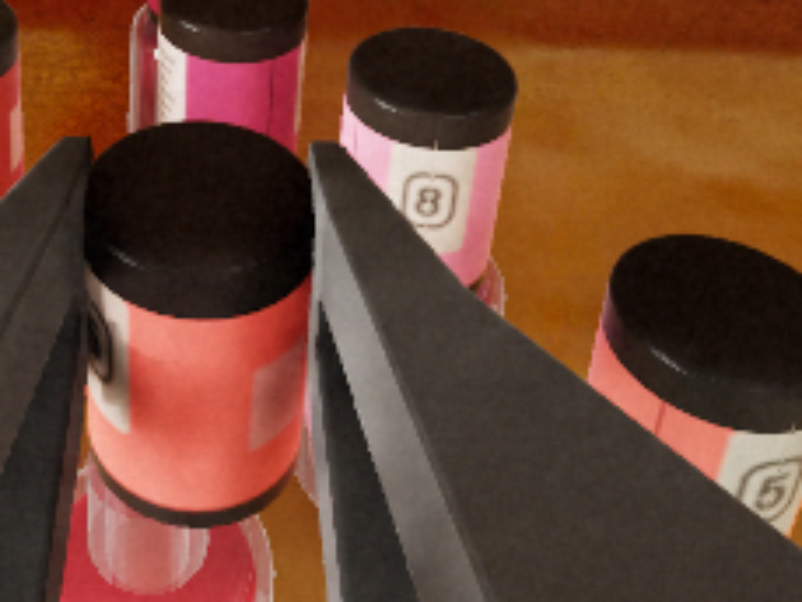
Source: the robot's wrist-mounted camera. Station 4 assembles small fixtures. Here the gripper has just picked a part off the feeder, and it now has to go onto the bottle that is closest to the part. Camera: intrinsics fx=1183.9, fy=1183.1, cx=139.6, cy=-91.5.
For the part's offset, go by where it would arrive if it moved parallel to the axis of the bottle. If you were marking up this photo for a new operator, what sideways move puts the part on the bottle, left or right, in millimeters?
Left, 5 mm

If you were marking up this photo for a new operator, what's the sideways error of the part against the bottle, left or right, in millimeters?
Right, 5 mm

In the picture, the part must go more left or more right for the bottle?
More left
